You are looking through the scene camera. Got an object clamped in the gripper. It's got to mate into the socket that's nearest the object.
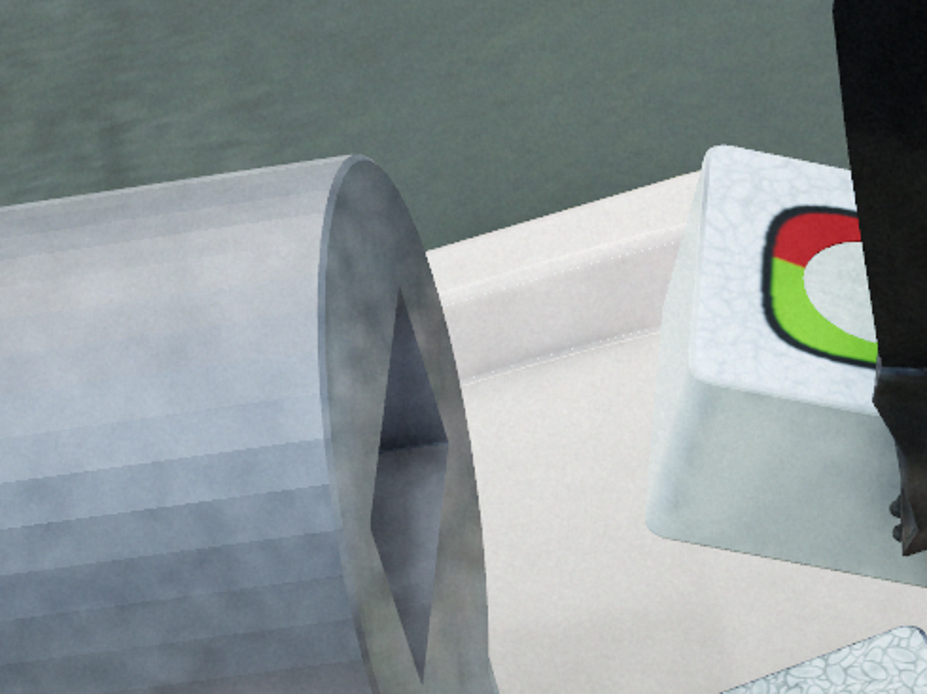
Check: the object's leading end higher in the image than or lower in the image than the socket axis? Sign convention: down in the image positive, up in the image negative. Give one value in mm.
-11.2
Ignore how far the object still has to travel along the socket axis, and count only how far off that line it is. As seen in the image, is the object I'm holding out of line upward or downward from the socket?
upward
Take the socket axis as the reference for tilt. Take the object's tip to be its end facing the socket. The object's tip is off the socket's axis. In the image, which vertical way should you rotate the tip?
Down
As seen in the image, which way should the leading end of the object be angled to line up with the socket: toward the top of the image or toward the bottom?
bottom
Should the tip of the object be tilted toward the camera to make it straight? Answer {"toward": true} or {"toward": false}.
{"toward": false}
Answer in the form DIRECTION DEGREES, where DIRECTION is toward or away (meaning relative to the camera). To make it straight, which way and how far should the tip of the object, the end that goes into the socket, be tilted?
away 15.5
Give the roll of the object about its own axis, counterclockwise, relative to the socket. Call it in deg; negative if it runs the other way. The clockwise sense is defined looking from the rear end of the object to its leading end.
-0.1
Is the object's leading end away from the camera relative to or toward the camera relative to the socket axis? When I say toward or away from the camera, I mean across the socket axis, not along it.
toward
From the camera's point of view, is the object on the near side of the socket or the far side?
The near side.
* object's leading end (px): (673, 334)
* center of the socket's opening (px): (410, 483)
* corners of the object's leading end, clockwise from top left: (704, 140), (688, 374), (642, 535), (660, 298)
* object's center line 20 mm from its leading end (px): (870, 373)
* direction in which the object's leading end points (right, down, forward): [-0.98, -0.19, -0.05]
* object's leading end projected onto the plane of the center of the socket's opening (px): (361, 379)
